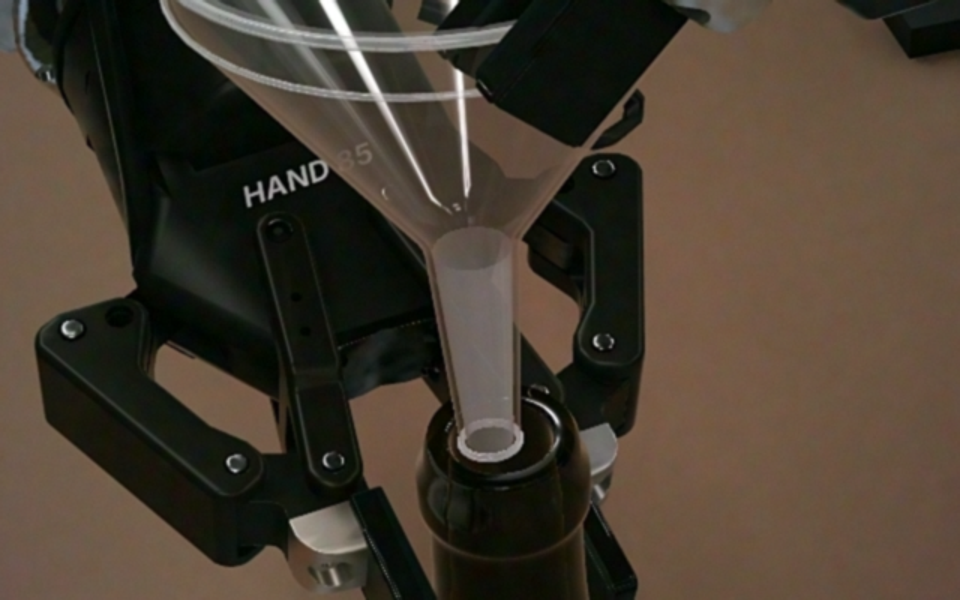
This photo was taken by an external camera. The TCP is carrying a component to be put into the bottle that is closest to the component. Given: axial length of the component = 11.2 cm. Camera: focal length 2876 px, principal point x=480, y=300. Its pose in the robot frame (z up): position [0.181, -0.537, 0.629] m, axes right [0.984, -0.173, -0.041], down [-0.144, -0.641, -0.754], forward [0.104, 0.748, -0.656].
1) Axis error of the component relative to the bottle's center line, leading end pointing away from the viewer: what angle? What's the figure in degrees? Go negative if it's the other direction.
-7
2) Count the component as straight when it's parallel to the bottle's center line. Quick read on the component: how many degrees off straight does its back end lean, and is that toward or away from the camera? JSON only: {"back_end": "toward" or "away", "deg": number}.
{"back_end": "away", "deg": 7}
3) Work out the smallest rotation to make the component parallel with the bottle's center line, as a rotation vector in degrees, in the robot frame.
[8, 1, 0]
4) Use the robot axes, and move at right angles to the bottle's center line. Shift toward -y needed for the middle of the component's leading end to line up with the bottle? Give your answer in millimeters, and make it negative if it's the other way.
-6.2
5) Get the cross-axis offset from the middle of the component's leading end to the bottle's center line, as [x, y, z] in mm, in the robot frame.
[2.8, 6.2, 0.0]
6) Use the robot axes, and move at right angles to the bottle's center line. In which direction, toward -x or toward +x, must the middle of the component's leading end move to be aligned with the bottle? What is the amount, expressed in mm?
+x, 2.8 mm
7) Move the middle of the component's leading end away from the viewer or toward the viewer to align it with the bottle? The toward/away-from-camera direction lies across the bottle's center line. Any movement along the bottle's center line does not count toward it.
Away
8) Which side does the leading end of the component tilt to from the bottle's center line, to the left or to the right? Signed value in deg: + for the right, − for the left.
+2
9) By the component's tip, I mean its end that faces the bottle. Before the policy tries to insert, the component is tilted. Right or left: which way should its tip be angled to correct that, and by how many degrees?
Left, 2 degrees
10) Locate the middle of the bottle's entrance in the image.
x=500, y=434
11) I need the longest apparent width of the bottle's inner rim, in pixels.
108 px
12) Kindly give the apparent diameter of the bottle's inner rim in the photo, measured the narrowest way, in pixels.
75 px
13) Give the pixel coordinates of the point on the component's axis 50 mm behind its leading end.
x=468, y=212
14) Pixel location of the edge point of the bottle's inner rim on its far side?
x=498, y=397
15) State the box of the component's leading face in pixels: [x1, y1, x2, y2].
[457, 423, 524, 464]
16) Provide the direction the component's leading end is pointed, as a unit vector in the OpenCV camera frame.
[0.08, 0.83, 0.55]
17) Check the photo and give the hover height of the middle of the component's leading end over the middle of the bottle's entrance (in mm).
4.0 mm
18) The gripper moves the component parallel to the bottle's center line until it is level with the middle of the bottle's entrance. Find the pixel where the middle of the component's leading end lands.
x=491, y=459
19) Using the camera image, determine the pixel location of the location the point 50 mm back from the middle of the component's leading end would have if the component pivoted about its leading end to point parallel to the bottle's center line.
x=479, y=233
